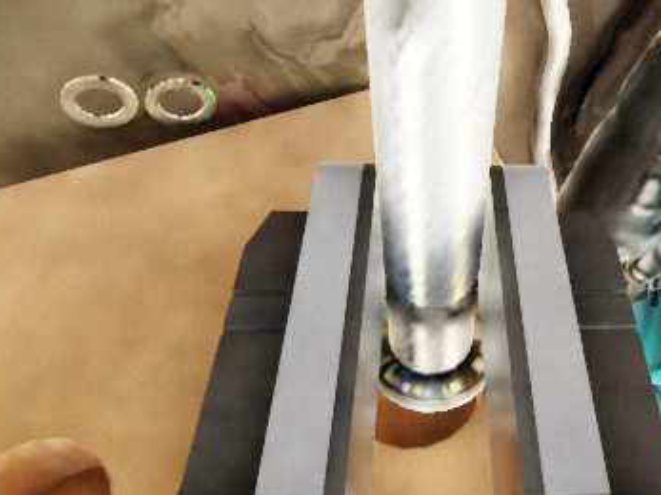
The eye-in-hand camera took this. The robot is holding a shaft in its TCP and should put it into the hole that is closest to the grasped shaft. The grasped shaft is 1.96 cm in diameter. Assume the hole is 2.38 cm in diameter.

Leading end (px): [430, 351]
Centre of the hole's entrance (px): [411, 372]
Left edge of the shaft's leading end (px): [364, 355]
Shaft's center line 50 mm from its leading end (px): [434, 81]
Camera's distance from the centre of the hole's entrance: 10.9 cm
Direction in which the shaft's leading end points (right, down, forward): [-0.04, 0.70, 0.71]
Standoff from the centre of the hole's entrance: 10.0 mm
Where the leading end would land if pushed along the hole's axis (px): [430, 375]

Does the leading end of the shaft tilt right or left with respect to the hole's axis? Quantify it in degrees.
Left, 1 degree

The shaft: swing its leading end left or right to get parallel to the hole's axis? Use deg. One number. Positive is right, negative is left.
+1

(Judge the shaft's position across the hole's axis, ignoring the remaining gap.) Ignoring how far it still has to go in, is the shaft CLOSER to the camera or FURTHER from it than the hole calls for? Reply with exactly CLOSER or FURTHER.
CLOSER

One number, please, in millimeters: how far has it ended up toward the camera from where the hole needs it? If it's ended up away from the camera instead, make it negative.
+0.7 mm

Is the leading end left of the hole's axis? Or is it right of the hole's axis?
Right

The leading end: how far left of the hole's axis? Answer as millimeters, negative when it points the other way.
-3.1

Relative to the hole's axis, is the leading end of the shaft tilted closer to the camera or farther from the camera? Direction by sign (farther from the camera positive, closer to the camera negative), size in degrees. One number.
-8
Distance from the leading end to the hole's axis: 3.1 mm
